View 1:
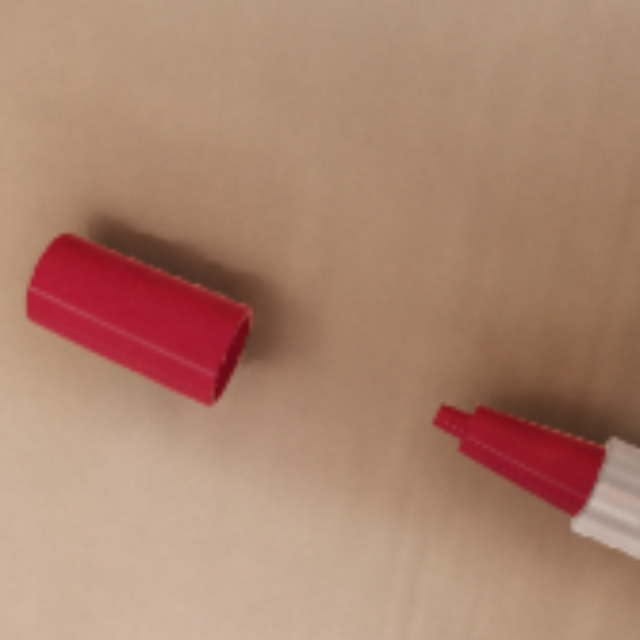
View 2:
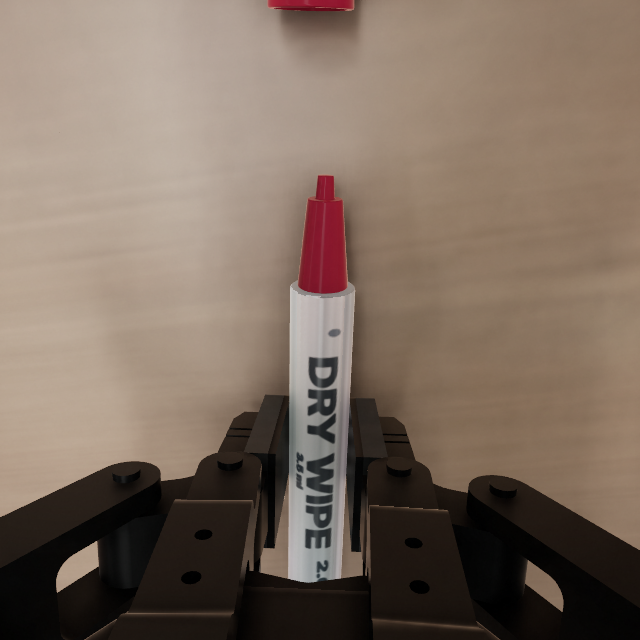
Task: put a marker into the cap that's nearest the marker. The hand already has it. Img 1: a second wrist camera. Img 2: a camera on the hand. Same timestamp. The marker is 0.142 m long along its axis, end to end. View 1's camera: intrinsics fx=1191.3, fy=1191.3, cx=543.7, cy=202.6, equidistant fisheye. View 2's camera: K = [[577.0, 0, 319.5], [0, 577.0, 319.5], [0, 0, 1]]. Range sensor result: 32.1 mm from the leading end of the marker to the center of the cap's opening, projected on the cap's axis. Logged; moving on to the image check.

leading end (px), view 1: [437, 413]
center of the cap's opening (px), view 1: [232, 358]
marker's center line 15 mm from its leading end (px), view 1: [527, 454]
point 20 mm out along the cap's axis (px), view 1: [352, 408]
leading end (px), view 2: [325, 175]
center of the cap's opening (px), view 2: [310, 9]
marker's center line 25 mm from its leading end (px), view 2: [322, 283]
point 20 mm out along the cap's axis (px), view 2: [309, 118]
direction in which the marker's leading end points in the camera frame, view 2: [0.02, -0.93, -0.36]
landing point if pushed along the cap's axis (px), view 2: [329, 10]
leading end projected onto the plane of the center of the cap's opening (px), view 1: [241, 332]
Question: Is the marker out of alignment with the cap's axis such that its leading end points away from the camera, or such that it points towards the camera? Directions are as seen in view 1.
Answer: away
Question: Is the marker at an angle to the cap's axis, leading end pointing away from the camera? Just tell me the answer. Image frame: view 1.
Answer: yes
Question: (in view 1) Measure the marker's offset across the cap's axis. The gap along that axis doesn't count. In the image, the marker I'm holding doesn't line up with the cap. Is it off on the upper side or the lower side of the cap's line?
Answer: upper
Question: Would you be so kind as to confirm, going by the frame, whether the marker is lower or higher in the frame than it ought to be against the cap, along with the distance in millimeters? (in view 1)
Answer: Higher, 4.2 mm
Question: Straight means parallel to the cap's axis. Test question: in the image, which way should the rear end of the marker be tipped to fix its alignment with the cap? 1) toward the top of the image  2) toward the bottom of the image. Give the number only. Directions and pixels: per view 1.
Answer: 1
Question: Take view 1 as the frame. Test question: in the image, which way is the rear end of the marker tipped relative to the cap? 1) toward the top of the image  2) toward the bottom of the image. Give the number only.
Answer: 2
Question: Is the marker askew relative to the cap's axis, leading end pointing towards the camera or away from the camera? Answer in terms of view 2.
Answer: away
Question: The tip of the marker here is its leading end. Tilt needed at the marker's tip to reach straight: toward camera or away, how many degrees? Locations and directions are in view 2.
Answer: Toward, 5°
